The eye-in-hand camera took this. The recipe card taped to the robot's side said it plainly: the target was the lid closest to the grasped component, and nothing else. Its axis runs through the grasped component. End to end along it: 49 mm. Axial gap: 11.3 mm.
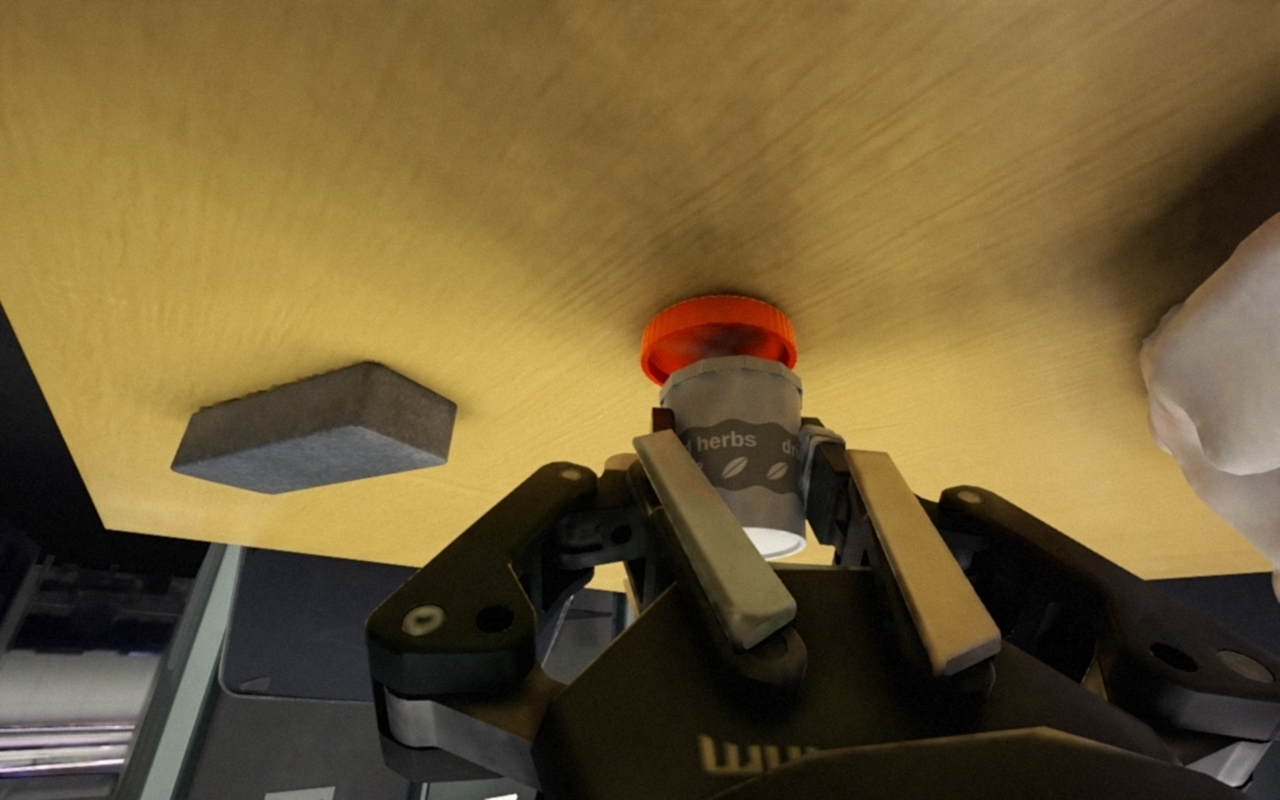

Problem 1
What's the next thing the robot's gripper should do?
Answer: Swing the grasped component's rear end 4° away from the viewer, pivoting on its leading end. Move the grasped component 3.7 mm to the left. Then slide it straight in.
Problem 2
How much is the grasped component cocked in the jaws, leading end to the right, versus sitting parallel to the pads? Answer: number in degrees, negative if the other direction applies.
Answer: -1
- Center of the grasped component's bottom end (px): (730, 394)
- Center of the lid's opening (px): (717, 364)
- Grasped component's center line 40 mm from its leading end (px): (737, 514)
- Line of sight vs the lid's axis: 61°
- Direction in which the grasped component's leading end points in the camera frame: [0.02, -0.87, 0.49]
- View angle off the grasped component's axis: 60°
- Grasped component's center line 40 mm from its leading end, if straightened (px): (735, 517)
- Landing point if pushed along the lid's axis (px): (728, 363)
